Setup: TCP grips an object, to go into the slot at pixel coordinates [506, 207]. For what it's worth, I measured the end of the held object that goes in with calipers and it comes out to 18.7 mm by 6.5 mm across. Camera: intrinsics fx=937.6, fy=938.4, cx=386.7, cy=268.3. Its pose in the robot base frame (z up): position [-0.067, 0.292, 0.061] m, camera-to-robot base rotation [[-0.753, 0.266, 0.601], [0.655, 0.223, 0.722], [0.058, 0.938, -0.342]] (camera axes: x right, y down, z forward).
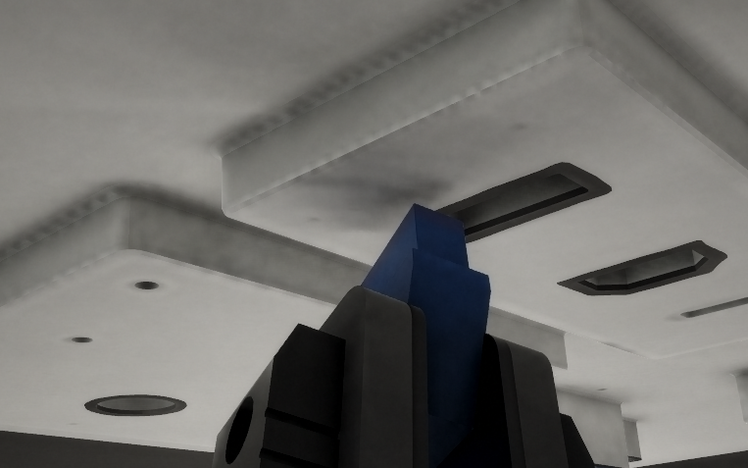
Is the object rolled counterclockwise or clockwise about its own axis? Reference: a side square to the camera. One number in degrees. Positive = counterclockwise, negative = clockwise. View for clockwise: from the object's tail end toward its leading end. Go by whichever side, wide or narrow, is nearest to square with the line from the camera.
-29
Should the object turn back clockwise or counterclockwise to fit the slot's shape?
clockwise
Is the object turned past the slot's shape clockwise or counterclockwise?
counterclockwise
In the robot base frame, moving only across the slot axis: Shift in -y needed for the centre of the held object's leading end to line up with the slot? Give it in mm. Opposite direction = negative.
-8
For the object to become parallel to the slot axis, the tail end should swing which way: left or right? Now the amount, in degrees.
1 deg left
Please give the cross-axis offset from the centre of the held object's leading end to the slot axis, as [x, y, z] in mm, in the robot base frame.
[-10.4, 8.2, 0.0]
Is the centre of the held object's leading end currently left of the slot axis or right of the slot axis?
left
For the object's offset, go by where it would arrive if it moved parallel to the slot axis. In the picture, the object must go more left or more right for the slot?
More right
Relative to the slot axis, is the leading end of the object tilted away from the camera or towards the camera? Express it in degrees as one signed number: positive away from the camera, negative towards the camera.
27
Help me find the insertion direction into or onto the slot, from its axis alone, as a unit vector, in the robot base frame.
[0.00, 0.00, -1.00]
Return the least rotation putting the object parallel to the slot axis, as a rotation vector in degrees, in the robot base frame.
[-21, 16, 0]
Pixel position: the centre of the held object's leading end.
x=402, y=265
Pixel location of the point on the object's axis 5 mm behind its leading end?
x=404, y=294
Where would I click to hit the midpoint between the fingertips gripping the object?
x=408, y=419
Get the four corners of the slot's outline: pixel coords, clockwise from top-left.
x=425, y=222, x=558, y=172, x=591, y=191, x=461, y=237
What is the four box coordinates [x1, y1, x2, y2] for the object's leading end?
[346, 202, 463, 321]
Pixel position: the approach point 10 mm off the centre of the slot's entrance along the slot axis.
x=515, y=284
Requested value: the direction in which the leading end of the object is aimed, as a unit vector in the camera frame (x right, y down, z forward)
[-0.02, -0.68, 0.73]
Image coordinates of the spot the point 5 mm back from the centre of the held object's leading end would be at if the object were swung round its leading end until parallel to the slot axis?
x=405, y=304
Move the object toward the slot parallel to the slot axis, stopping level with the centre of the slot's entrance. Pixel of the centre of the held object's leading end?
x=399, y=215
